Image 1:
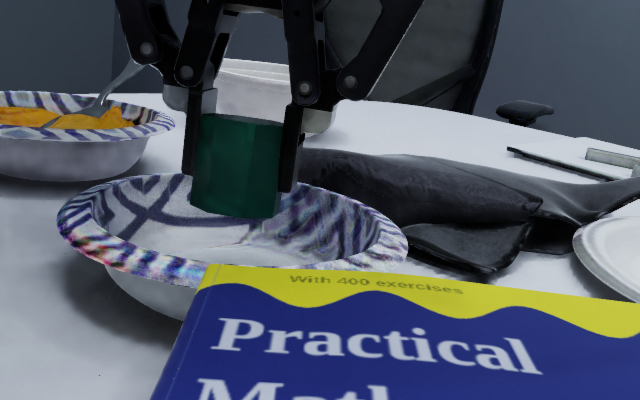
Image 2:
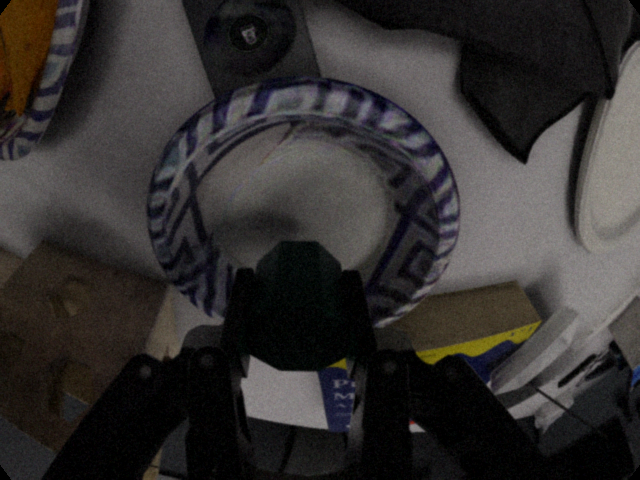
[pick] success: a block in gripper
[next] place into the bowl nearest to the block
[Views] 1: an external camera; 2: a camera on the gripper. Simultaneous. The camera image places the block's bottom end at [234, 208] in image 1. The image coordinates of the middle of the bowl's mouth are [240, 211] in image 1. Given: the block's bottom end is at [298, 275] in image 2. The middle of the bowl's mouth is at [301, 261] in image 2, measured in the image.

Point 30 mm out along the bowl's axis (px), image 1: [246, 147]
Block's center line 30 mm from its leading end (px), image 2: [297, 324]
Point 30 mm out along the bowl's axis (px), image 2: [300, 315]
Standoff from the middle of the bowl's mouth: 3 mm
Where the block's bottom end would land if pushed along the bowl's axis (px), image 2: [299, 271]
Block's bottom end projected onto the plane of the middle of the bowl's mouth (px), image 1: [234, 215]
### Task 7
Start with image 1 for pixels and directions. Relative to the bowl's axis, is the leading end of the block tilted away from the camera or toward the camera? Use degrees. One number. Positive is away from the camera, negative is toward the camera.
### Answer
-7
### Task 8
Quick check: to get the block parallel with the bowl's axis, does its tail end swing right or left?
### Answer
Left
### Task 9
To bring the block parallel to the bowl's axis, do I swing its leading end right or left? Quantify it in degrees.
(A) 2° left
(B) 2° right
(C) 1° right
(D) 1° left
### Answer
B
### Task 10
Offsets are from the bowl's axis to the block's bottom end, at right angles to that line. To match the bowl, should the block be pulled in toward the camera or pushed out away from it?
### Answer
Pushed out
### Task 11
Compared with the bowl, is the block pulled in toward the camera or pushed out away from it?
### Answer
Pulled in
